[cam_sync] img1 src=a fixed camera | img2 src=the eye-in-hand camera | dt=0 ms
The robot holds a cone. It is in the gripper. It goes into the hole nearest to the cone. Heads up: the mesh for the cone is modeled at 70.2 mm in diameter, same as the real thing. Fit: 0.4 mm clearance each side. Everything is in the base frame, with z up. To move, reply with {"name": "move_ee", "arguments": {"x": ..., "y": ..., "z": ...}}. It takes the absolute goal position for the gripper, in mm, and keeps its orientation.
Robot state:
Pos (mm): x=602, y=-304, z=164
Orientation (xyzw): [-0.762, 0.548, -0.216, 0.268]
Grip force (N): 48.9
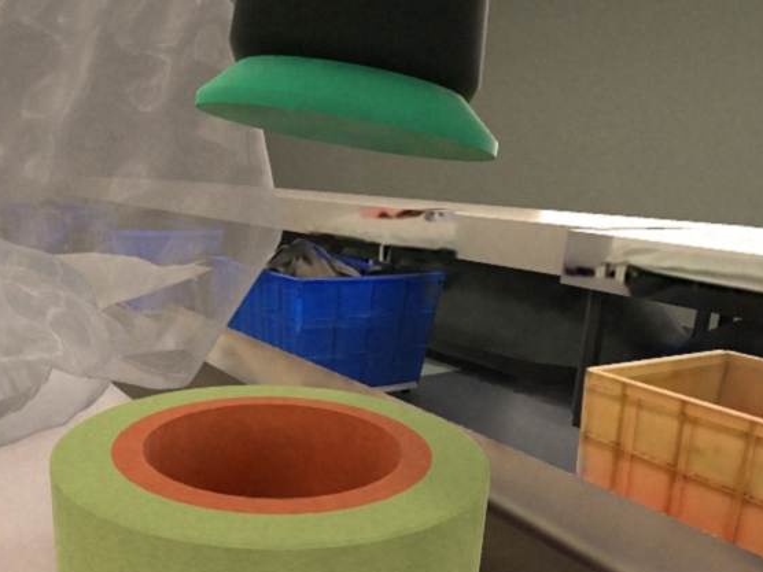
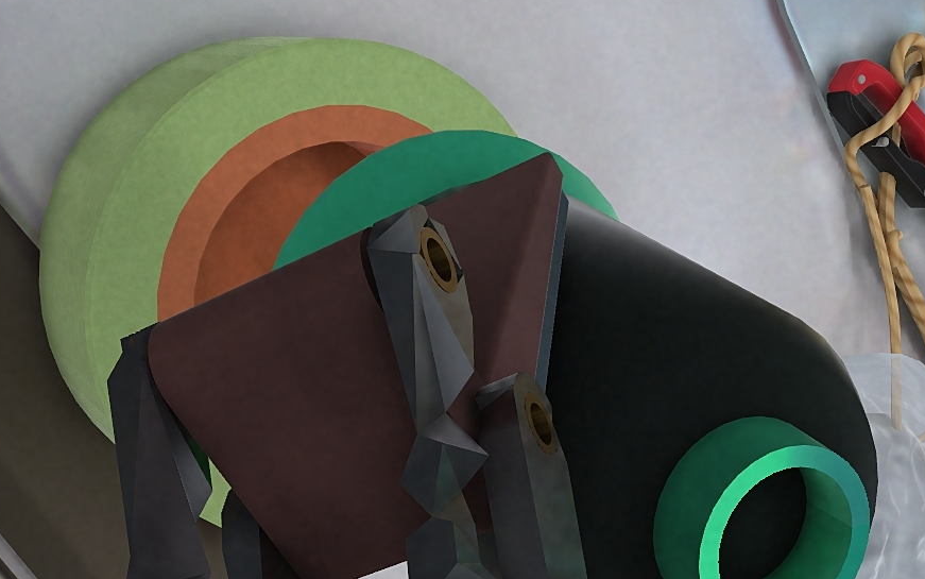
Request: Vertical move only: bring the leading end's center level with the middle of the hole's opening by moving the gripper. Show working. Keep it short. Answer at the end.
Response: Now at x=602, y=-304, z=164
Move by x=0, y=0, z=-80
x: 602 + 0 = 602
y: -304 + 0 = -304
z: 164 - 80 = 84
=> {"name": "move_ee", "arguments": {"x": 602, "y": -304, "z": 84}}
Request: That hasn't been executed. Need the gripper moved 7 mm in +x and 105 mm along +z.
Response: {"name": "move_ee", "arguments": {"x": 609, "y": -304, "z": 269}}
